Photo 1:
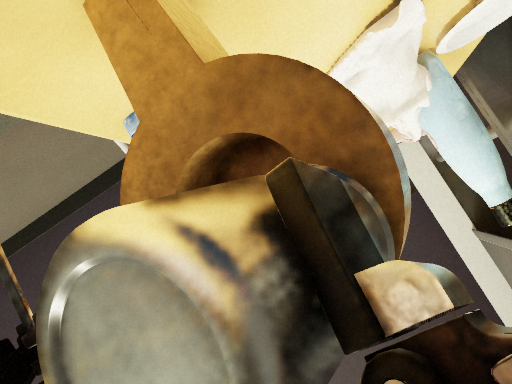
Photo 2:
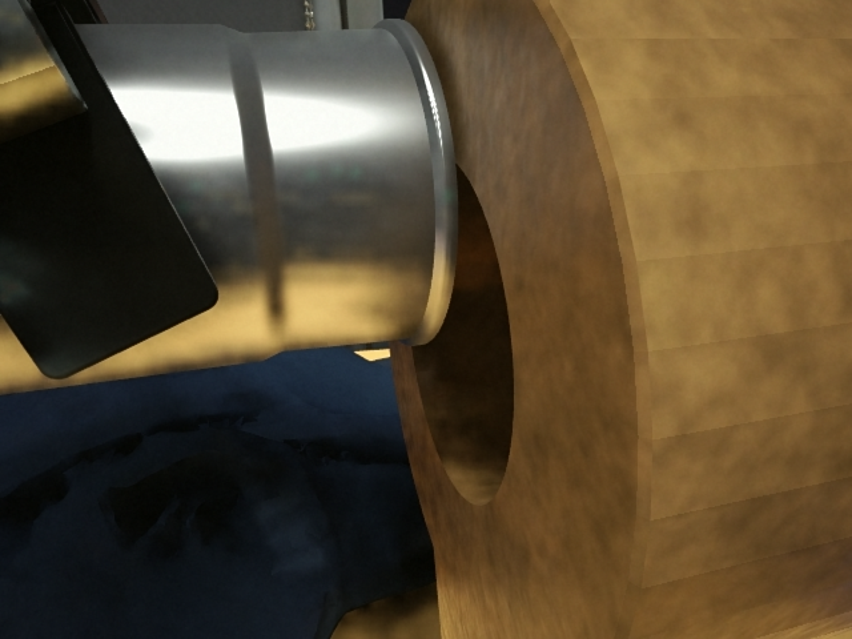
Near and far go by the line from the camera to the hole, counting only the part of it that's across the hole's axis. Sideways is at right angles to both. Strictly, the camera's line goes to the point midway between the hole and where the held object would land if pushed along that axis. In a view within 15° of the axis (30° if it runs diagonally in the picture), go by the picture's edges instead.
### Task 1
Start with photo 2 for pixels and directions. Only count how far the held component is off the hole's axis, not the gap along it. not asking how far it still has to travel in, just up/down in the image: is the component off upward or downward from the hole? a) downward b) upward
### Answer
b
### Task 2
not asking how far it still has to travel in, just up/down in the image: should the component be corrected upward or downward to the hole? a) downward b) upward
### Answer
a
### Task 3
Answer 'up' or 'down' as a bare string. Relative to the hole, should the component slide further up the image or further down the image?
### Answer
down
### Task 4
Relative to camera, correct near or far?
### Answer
Near
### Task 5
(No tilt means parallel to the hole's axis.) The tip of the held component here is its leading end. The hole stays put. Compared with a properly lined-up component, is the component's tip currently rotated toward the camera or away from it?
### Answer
The tip is rotated 4° away from the camera.
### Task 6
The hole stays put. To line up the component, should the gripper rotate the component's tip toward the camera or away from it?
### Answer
Rotate the tip 4° toward the camera.
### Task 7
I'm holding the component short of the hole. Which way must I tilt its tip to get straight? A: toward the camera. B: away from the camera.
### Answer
A
